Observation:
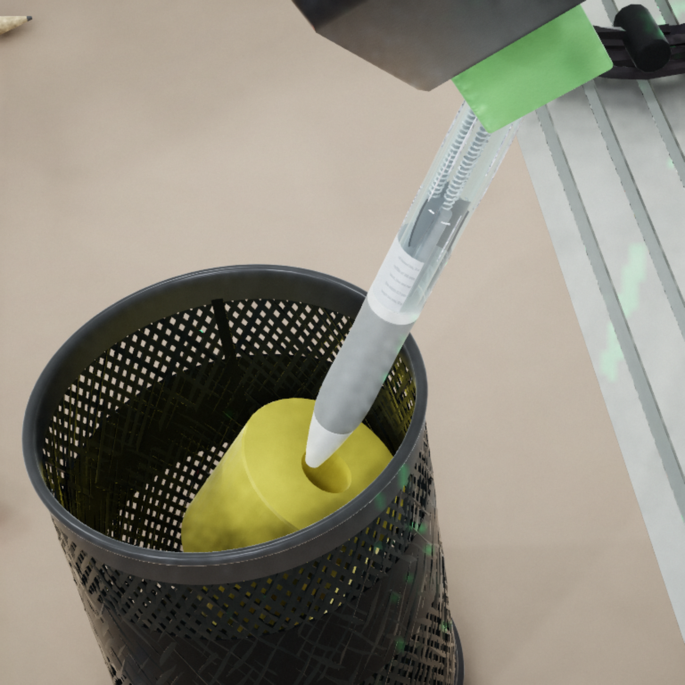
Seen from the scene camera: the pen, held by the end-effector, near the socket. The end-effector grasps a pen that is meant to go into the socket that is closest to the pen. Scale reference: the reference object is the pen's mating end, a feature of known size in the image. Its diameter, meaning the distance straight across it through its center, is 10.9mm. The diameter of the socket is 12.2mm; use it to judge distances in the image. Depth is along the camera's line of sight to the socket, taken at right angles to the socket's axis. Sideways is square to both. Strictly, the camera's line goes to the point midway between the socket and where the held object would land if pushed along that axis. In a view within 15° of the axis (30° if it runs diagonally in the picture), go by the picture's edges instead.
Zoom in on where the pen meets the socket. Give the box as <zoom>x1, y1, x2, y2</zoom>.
<zoom>210, 290, 490, 570</zoom>
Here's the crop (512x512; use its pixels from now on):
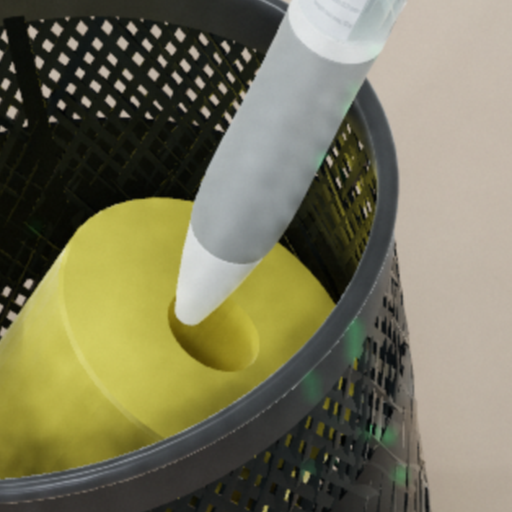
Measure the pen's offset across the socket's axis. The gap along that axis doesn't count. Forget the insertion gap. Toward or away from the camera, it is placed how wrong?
Too much toward the camera
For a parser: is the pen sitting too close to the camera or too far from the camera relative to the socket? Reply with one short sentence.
It is too close to the camera.
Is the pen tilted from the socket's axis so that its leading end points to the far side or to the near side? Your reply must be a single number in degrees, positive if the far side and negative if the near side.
5.7
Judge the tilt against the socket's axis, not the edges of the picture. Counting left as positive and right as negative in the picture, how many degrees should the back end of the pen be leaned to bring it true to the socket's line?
-6.8°
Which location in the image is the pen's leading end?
(188, 314)
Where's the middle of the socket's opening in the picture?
(213, 329)
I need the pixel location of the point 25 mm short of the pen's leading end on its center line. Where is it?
(257, 178)
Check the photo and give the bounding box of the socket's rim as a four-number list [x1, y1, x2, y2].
[167, 288, 259, 371]
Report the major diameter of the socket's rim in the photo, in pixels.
103 px
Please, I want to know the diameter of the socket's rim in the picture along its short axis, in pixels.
70 px
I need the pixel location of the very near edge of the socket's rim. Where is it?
(192, 357)
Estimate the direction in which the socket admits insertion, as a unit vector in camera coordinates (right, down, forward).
[-0.46, 0.63, 0.63]
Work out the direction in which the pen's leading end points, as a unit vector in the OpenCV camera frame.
[-0.32, 0.64, 0.70]
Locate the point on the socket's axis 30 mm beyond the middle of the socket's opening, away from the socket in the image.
(333, 174)
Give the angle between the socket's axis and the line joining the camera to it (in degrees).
47.3 degrees
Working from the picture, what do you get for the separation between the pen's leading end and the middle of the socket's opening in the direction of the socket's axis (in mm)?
7 mm
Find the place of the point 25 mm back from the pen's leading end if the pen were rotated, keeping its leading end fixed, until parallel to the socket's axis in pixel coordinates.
(289, 181)
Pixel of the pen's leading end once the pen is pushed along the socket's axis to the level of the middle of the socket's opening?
(159, 351)
